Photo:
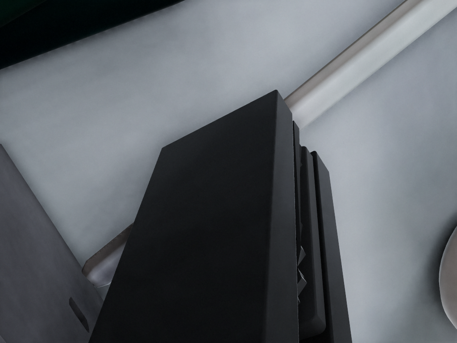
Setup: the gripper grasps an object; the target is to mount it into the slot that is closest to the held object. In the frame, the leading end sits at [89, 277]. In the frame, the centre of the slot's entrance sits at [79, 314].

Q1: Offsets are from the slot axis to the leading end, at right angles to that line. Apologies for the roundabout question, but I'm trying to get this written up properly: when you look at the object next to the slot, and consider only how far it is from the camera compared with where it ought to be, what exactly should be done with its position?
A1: Move it farther from the camera
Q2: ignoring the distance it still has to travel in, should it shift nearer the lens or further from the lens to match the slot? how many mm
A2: further from the lens, 4 mm
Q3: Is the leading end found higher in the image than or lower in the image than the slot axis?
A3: Higher
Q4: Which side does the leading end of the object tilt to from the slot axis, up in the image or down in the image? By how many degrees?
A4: 13 degrees down
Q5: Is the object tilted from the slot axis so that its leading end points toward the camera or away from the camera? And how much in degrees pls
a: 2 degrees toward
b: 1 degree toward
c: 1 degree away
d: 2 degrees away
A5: d
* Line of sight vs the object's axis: 76 degrees
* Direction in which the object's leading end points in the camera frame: [-0.78, 0.63, -0.07]
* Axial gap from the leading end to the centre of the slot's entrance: 6 mm
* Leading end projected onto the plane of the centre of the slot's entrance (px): [62, 290]
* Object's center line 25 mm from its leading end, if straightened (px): [193, 226]
